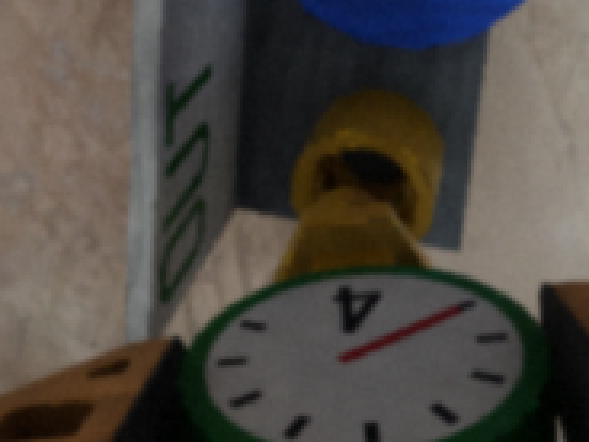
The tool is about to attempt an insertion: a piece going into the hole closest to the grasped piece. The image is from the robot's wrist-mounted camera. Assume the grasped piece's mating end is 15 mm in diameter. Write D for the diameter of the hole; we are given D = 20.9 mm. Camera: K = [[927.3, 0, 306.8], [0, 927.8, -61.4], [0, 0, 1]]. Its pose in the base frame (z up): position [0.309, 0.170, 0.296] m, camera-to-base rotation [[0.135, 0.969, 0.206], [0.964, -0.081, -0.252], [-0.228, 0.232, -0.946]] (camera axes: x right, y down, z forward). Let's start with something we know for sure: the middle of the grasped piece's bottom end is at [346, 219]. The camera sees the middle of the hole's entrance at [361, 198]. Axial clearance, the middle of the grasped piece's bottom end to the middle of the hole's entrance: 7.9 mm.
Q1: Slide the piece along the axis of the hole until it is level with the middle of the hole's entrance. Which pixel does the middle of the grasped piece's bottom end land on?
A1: [353, 199]
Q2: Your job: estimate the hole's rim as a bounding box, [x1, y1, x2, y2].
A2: [308, 149, 414, 247]
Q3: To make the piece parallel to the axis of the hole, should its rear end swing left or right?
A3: Left
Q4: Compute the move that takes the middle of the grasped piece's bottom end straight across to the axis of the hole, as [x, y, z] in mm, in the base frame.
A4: [-0.2, 1.6, 0.0]
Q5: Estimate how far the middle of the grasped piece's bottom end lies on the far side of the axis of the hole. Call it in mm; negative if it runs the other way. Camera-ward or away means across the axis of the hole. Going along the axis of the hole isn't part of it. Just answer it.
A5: 0.8
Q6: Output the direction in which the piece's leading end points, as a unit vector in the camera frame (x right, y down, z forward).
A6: [0.00, -0.11, 0.99]
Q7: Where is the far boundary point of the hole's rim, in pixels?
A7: [345, 243]
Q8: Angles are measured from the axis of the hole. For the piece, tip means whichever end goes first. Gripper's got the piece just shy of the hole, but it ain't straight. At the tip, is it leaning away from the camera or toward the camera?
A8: Away
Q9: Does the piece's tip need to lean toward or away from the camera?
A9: It needs to lean toward the camera.
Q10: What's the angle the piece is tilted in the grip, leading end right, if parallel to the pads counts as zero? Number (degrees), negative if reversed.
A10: -1
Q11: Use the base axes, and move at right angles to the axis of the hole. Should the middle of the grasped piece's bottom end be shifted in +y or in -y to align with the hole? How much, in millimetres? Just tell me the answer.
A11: +y, 1.6 mm
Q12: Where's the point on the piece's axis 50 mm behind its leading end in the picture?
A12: [362, 364]
